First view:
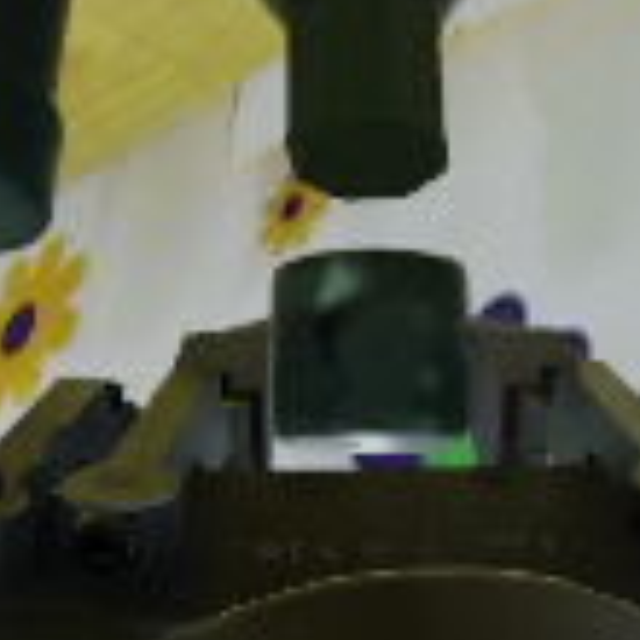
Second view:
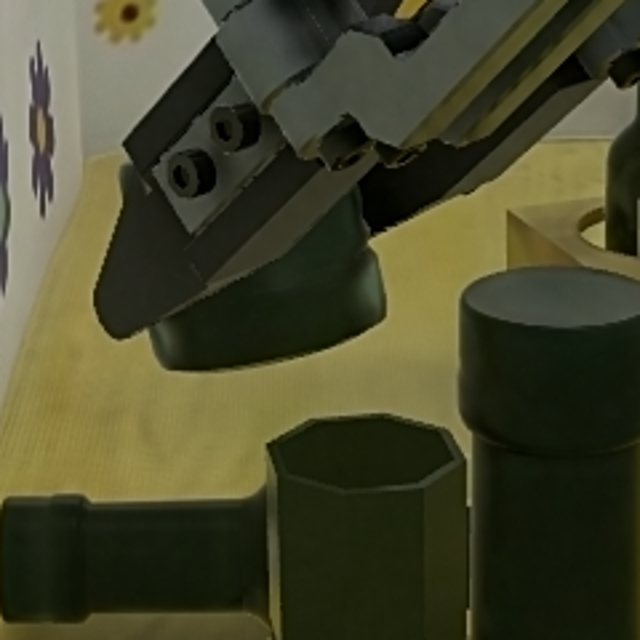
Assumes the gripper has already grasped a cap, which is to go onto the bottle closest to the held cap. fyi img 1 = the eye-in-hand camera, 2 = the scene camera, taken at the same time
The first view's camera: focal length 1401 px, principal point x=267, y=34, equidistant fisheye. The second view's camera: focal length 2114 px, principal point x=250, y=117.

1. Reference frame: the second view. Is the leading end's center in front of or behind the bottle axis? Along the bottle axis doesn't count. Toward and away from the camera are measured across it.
Behind
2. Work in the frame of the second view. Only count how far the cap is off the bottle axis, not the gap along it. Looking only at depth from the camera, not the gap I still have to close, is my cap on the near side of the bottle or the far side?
It's on the far side.
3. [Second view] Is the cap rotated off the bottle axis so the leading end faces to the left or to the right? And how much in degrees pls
11 degrees right
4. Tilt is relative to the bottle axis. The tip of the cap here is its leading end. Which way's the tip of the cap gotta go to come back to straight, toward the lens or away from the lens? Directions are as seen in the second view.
Away
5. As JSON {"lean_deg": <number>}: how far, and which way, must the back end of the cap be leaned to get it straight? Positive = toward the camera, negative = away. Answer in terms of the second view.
{"lean_deg": 11}
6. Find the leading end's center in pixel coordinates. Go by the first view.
x=369, y=267
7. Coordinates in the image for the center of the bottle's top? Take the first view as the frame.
x=368, y=158
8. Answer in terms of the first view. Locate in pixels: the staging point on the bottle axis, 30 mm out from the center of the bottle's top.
x=372, y=330
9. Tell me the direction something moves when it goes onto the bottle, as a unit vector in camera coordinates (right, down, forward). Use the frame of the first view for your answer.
[0.02, -0.78, 0.63]
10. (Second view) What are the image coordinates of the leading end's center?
x=274, y=346
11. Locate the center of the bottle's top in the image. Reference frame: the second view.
x=364, y=451
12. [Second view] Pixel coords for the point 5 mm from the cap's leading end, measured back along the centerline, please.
x=266, y=309
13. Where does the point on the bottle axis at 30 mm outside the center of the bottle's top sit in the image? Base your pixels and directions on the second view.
x=360, y=230
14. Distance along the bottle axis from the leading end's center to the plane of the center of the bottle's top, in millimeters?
10.8 mm
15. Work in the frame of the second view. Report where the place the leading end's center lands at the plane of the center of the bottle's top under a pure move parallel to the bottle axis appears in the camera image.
x=276, y=421
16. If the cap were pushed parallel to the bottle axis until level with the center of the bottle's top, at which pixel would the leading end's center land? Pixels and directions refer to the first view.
x=368, y=210
